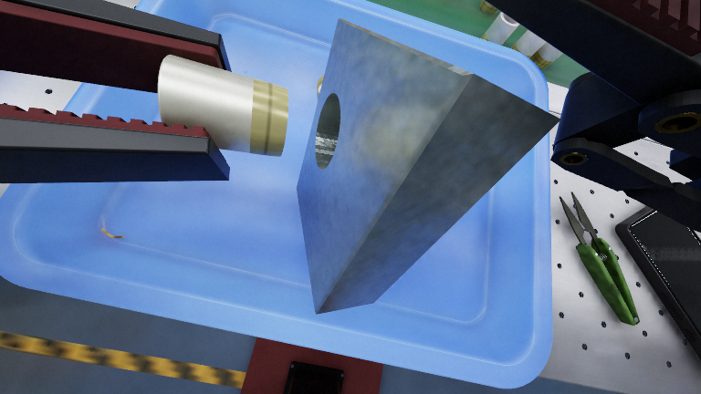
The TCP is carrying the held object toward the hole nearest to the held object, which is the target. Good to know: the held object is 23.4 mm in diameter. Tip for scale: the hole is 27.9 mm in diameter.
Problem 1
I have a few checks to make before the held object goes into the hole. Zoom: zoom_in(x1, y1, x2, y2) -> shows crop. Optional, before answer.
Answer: zoom_in(110, 20, 350, 260)
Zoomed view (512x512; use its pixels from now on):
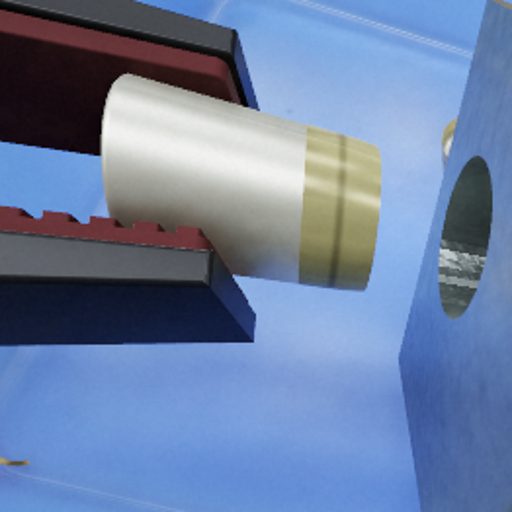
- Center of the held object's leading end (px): (368, 221)
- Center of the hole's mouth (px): (461, 240)
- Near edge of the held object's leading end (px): (378, 223)
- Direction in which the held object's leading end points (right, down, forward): [0.89, 0.05, 0.45]
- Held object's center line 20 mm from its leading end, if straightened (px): (224, 191)
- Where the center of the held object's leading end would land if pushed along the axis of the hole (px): (458, 240)
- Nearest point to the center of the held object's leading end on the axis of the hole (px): (369, 221)
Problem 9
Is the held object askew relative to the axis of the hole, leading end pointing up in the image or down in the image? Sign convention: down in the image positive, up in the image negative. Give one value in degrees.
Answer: -0.3
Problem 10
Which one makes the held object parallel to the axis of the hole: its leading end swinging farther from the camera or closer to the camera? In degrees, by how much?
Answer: 1.0° closer
